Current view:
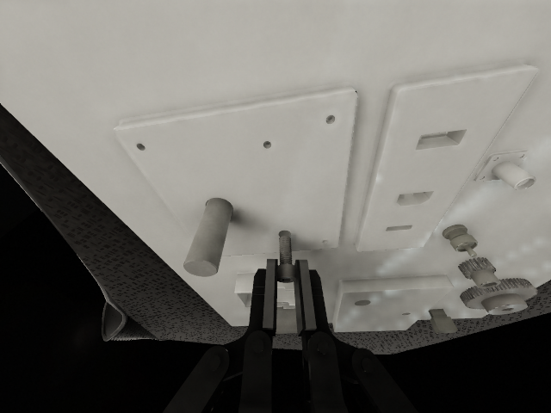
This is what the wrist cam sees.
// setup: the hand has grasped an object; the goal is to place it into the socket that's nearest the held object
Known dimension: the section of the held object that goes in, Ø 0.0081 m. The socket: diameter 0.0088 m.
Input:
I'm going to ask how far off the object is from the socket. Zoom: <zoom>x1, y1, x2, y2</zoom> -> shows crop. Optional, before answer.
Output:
<zoom>220, 200, 320, 300</zoom>
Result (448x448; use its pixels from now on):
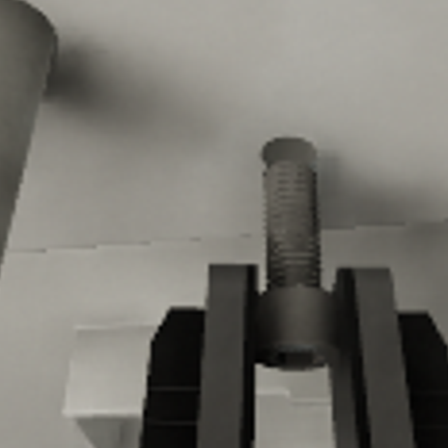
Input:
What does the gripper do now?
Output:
Tilt the object's back end 9° toward the viewer, pivoting on its leading end. Move the object 2 mm away from the viewer. Then guide it straight in.
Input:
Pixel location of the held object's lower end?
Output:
(289, 173)
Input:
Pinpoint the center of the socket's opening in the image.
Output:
(288, 154)
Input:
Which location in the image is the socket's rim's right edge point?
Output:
(316, 153)
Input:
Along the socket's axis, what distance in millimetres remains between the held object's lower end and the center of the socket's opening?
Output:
5 mm
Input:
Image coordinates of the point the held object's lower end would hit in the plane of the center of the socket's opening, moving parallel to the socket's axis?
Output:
(289, 147)
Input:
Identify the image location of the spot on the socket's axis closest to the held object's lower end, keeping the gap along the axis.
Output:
(289, 180)
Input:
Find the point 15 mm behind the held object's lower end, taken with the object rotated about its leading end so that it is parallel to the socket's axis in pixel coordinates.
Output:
(292, 257)
